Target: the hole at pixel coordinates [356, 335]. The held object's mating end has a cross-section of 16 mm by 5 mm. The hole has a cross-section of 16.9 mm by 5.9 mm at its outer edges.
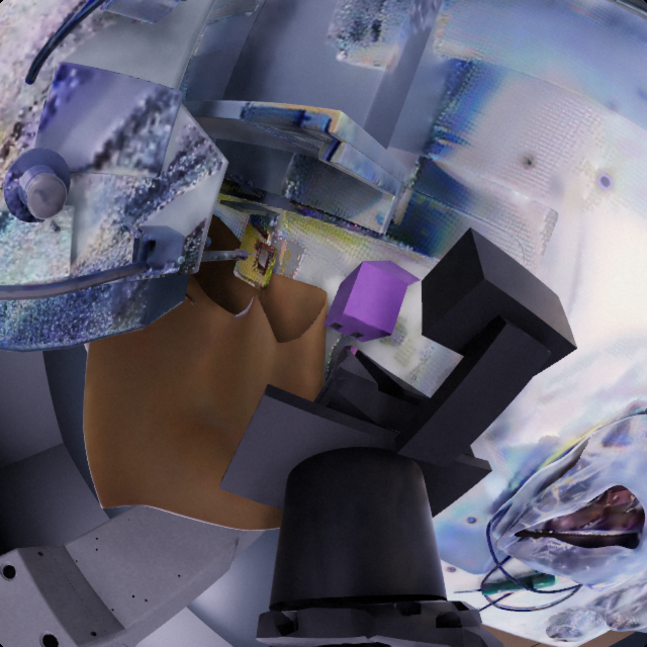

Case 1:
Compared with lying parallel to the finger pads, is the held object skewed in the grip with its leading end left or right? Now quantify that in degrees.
Hard to tell from this view: somewhere between 17.0° left and 68.0° right. A closer look or another angle would help.

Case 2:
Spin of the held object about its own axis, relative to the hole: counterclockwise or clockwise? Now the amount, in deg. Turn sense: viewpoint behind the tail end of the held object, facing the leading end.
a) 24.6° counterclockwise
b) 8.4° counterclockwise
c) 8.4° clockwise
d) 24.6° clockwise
c

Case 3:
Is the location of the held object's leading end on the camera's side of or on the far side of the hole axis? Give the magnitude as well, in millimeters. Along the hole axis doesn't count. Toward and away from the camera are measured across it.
Can't tell exactly from this view: somewhere between 10.0 mm to the camera's side and 4.0 mm to the far side. A closer look or another angle would help.

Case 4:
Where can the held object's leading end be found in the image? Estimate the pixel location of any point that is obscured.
[349, 346]

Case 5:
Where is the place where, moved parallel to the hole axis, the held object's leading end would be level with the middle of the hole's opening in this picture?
[355, 331]

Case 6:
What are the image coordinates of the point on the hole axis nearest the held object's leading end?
[351, 349]
